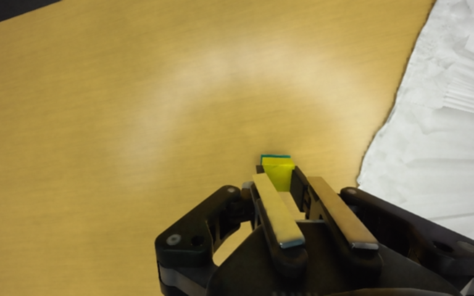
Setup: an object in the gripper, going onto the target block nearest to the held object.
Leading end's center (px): [275, 170]

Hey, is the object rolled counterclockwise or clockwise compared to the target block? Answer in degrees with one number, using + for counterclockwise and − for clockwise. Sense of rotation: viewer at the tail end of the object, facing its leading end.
-1.4
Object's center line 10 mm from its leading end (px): [277, 175]

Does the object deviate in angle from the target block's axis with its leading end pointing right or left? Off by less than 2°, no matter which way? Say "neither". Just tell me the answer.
Left

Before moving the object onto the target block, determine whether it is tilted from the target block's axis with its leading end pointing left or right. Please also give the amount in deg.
Left, 7.0°

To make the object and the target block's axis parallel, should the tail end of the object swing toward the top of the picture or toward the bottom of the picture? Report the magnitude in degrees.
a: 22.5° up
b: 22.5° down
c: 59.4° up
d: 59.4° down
a

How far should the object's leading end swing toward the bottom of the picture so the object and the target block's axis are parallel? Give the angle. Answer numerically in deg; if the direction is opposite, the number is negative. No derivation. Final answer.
22.5

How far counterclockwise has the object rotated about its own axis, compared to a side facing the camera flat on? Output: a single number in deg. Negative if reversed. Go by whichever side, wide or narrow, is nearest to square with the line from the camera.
-20.3

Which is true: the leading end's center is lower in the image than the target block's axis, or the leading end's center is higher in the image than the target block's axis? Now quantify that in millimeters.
Lower, 0.3 mm
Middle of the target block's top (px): [275, 168]

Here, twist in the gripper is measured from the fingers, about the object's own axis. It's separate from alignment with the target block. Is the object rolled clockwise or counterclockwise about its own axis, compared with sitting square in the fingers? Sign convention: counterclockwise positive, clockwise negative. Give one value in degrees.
-1.3
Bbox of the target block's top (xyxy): [259, 154, 290, 183]
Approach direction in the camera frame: [0.18, 0.03, 0.98]
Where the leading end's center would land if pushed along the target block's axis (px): [275, 169]
